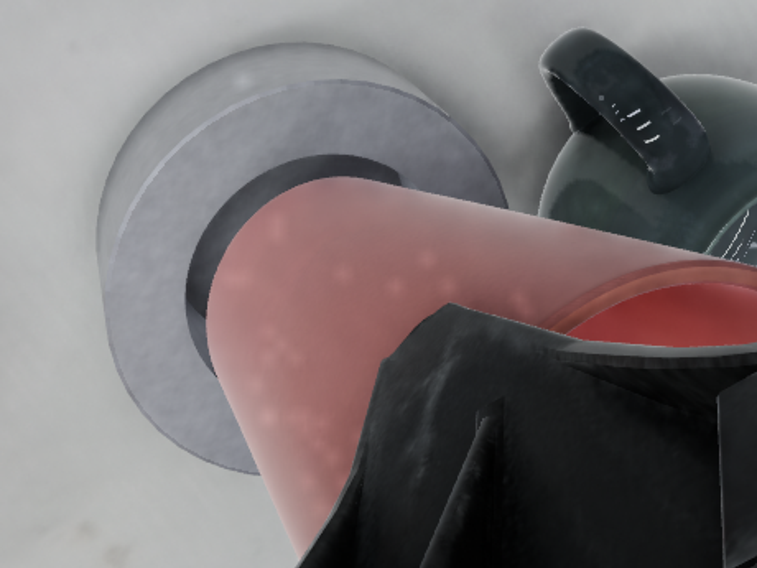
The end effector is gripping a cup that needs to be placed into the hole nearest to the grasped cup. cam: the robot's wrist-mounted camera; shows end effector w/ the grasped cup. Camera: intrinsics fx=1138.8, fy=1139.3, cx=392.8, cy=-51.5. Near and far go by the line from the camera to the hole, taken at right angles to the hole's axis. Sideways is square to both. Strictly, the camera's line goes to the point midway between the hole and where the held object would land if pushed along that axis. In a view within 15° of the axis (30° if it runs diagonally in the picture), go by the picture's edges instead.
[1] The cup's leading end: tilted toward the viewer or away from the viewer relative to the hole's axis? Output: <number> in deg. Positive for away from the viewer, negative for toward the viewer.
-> 4

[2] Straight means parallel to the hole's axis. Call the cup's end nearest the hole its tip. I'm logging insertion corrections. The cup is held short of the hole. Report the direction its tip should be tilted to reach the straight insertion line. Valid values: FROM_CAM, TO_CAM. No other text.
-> TO_CAM

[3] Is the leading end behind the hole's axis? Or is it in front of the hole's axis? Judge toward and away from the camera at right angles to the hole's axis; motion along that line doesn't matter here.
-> In front
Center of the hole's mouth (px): (321, 283)
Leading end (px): (327, 302)
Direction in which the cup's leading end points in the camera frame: [-0.42, -0.02, 0.91]

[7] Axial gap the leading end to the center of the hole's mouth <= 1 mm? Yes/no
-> No
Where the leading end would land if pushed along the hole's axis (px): (303, 257)
